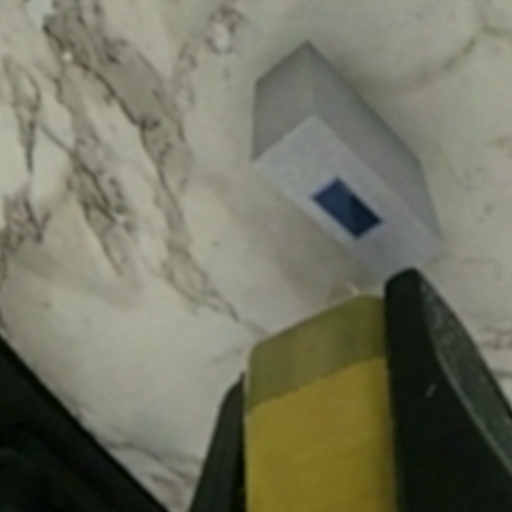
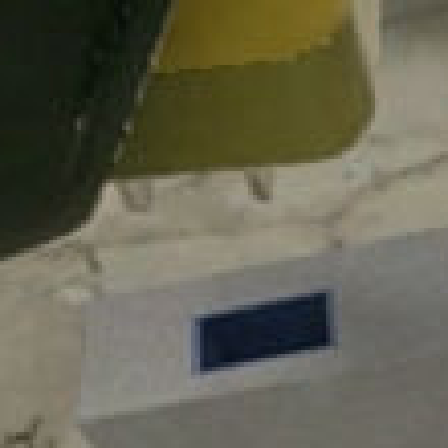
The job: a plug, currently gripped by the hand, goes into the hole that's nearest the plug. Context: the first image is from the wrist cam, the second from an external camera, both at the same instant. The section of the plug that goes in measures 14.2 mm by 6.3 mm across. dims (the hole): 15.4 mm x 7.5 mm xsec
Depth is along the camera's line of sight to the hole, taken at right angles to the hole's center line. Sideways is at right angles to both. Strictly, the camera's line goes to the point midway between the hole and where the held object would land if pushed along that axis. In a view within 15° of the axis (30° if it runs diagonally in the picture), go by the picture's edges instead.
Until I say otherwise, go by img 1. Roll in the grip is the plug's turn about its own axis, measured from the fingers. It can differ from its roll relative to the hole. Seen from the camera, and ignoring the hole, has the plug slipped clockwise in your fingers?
Yes
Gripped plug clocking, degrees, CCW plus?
-9°
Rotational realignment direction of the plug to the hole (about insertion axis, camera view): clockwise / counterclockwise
counterclockwise
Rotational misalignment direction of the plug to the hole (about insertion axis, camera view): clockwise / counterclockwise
clockwise
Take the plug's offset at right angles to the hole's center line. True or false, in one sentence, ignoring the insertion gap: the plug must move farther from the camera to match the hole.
False, it must not move farther from the camera.
